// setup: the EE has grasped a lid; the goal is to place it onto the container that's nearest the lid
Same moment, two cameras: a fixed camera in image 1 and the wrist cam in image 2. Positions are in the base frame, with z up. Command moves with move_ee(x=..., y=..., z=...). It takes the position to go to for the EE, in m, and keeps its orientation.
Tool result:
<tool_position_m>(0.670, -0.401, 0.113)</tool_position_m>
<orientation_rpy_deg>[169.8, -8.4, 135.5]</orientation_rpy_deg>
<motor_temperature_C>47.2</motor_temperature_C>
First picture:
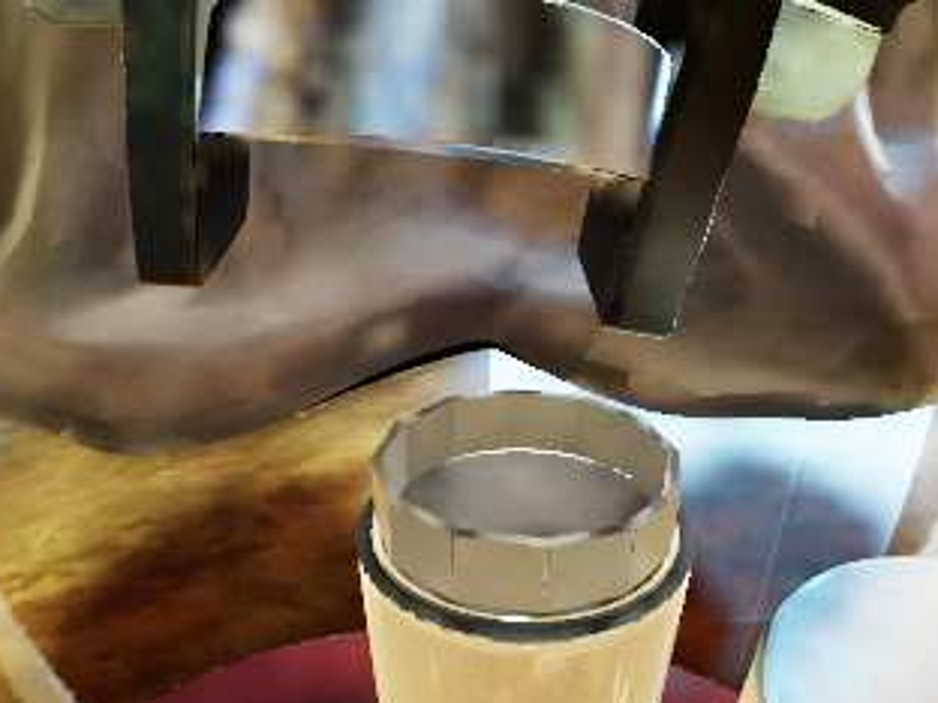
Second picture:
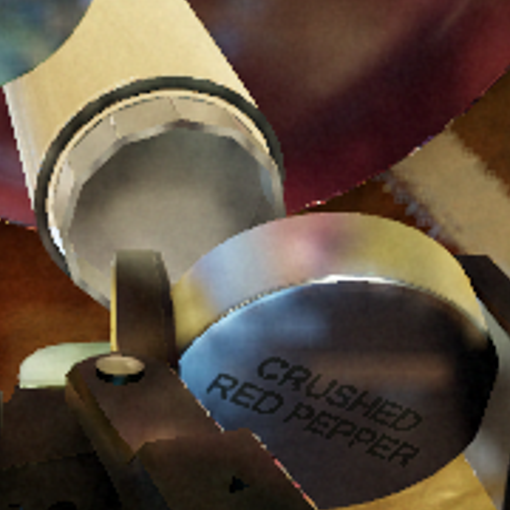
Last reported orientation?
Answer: [169.8, -8.4, 135.5]
